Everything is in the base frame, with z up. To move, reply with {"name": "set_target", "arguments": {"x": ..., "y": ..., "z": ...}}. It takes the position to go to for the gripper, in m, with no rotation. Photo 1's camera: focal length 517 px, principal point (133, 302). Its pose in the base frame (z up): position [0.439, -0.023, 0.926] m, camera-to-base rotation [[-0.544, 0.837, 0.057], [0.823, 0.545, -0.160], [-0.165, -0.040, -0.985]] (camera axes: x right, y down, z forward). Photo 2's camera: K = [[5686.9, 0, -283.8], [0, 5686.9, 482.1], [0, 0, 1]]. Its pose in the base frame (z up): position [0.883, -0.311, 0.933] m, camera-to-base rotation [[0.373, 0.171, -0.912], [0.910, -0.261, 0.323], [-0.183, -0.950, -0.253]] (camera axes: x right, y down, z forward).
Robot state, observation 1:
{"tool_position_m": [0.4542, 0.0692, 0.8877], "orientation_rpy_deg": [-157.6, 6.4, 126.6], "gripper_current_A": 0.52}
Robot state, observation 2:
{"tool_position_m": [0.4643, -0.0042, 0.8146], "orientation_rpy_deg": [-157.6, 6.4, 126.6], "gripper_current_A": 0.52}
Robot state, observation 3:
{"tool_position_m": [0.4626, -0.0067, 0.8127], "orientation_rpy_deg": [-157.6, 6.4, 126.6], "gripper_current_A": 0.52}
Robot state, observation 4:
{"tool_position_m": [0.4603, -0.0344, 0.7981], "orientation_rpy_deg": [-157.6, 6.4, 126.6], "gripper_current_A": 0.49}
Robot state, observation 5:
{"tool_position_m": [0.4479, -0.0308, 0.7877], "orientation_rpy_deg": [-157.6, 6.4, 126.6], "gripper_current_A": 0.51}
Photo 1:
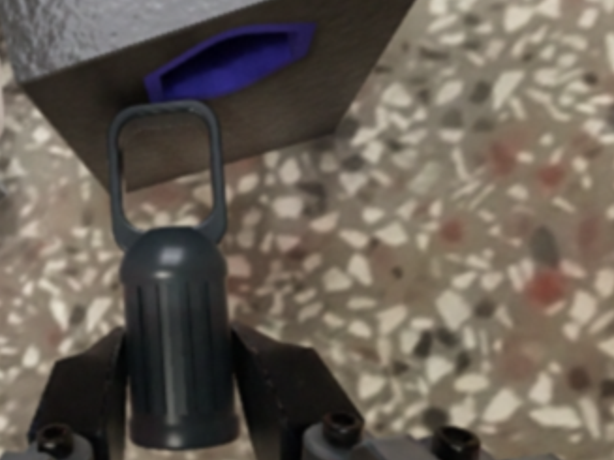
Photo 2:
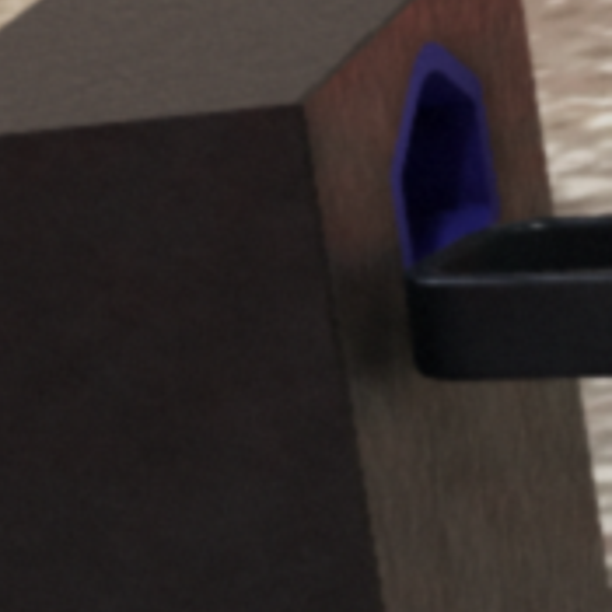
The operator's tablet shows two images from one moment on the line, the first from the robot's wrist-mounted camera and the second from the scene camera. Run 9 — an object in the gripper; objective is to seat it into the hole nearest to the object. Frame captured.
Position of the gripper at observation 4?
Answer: [0.4603, -0.0344, 0.7981]
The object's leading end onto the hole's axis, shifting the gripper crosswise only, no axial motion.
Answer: {"name": "set_target", "arguments": {"x": 0.4351, "y": -0.0190, "z": 0.7940}}
